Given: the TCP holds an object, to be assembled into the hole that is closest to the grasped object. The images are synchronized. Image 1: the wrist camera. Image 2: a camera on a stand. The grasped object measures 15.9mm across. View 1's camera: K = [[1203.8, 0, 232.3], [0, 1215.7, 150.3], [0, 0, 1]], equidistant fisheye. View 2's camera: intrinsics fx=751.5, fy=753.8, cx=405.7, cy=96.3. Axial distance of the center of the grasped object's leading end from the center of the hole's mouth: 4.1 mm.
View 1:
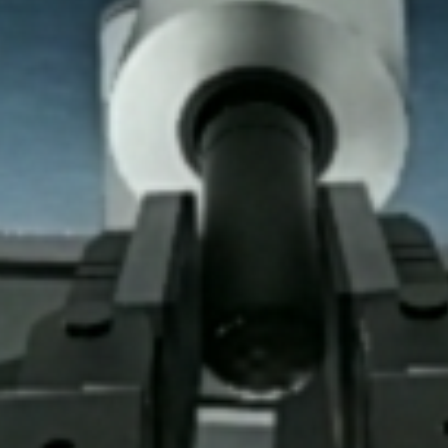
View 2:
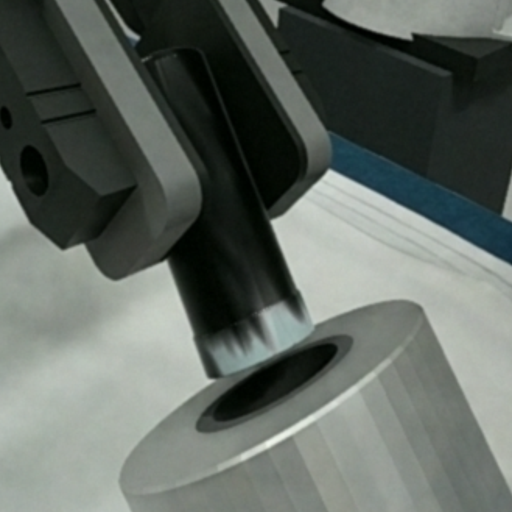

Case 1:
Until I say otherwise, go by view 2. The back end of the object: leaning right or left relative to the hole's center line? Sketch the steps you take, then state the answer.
Leading end at (262, 353)
30 mm back along its center line: (187, 155)
If it were straight, that would be at (170, 161)
The difference has a component of 17.7 px right
At about 7.31 px/mm, that's 17.7 / 7.31 = 2.4 mm
Its back end leans asin(2.4 / 30) = 5° that way, so its leading end points left
So: Right

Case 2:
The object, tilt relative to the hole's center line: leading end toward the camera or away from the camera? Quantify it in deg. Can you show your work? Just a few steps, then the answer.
If it were straight, the object would be seen about 79° from end-on
It's seen about 82° from end-on
Its back end leans 82 - 79 = 3° away from the camera, so its leading end points toward the camera
So: 3° toward

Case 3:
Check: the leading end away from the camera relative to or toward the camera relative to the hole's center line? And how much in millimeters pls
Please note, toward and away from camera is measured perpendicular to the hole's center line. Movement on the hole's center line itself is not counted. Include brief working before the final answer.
View 2: leading end at (262, 353), hole at (276, 380)
View 1: leading end at (255, 148), hole at (256, 136)
Let g be the gap along the axis, d the offset away from view 2's camera, and s the offset to the right in view 2
s ≈ -0.1 mm
In view 2 it looks 4.1 mm out along the axis: 0.97 g + 0.23 d = 4.1
In view 1 it looks 1.8 mm out along the axis: 0.54 g - 0.76 d + 0.35 s = 1.8
Solving: g = 4.1 mm, d = 0.5 mm
So: 0.5 mm away
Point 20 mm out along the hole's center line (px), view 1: (245, 216)
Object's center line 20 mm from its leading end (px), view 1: (258, 231)
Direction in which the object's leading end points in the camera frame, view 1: [-0.01, -0.54, 0.84]
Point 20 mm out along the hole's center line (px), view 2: (214, 251)
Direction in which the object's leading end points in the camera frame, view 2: [0.38, 0.92, -0.09]
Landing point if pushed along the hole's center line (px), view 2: (274, 380)
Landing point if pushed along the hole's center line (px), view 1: (257, 133)
